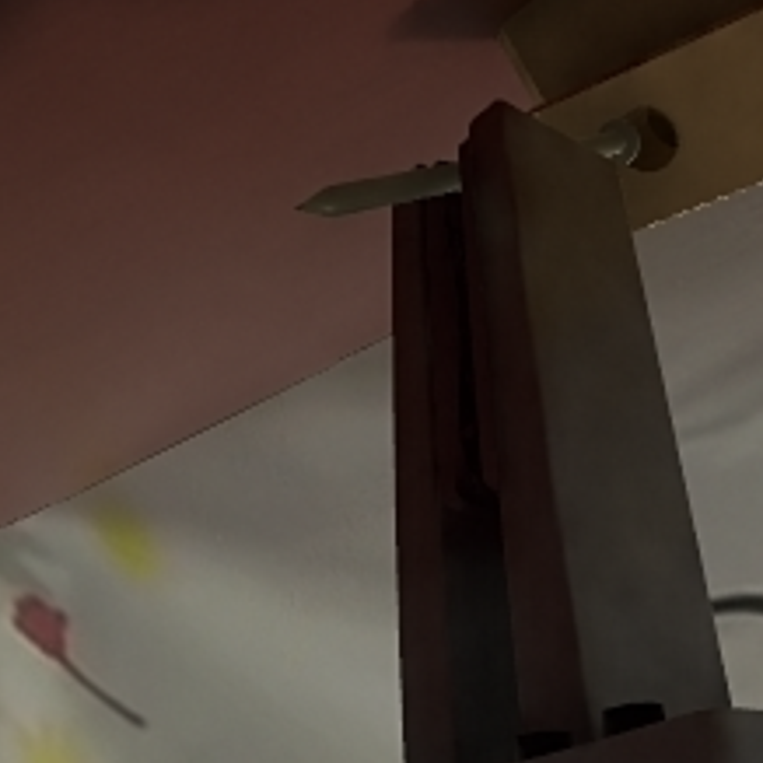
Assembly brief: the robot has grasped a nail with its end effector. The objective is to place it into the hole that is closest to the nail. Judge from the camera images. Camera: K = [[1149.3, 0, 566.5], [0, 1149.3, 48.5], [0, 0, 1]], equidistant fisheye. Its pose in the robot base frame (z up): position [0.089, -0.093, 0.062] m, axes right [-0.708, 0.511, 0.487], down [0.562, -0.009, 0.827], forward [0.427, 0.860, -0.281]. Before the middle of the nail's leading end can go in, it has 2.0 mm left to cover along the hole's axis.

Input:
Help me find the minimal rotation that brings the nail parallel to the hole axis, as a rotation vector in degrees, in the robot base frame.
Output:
[-11, 0, -2]

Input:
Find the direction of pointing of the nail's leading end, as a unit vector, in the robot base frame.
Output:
[-0.03, 1.00, -0.01]

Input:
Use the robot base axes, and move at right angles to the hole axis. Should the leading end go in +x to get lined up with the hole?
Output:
No

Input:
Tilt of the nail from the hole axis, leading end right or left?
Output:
Right

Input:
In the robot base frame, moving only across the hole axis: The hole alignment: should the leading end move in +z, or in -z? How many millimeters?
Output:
+z, 1.7 mm

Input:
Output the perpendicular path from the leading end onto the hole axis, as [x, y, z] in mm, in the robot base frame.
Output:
[-2.1, 0.3, 1.7]

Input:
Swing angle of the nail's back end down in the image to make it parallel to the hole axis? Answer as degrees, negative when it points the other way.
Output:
7

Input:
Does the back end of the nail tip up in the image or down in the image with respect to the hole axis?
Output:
Up
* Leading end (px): [620, 141]
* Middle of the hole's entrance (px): [645, 139]
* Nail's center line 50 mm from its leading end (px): [366, 194]
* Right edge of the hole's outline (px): [678, 143]
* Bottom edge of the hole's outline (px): [644, 172]
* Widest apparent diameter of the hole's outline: 68 px
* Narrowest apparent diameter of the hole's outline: 62 px
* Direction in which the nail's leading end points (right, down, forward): [0.53, -0.04, 0.85]
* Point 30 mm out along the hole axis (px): [551, 207]
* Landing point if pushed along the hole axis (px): [625, 137]
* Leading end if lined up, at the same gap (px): [640, 143]
